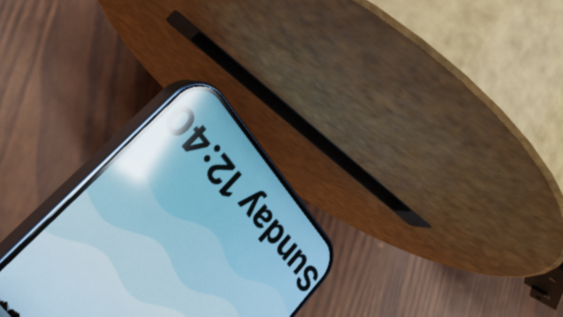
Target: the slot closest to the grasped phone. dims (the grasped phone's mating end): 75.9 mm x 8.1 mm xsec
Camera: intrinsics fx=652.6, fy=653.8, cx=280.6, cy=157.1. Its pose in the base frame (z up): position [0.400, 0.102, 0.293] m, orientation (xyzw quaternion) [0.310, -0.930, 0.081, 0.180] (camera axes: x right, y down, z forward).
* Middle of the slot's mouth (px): [305, 128]
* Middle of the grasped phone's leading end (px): [273, 168]
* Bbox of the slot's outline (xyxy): [189, 31, 412, 211]
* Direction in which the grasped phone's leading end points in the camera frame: [0.65, -0.69, 0.32]
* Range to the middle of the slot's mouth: 17.9 cm
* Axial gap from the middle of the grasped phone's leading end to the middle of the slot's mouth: 12.5 mm
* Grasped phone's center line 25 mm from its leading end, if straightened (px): [222, 242]
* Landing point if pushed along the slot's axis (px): [297, 133]
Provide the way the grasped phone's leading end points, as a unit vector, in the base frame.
[-0.15, -0.99, -0.02]
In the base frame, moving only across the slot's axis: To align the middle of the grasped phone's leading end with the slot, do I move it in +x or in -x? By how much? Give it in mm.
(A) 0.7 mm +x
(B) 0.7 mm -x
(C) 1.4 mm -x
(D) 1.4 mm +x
D
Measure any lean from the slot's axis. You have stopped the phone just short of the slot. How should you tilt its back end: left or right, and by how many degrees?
Right, 8°
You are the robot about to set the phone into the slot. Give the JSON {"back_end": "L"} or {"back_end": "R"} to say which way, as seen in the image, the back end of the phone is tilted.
{"back_end": "L"}
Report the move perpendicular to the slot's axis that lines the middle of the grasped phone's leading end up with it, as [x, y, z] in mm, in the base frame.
[1.4, 0.0, 7.7]
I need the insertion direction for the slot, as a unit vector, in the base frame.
[0.00, -1.00, 0.00]
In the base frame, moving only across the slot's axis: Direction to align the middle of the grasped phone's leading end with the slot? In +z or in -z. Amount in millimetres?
7.7 mm +z
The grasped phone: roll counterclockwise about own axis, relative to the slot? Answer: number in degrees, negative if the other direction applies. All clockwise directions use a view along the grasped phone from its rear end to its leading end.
-17
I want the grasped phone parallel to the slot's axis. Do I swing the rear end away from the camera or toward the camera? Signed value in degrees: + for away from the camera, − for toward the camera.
+4
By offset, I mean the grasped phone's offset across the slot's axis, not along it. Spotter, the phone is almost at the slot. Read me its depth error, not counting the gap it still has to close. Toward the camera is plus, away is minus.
-7.7 mm
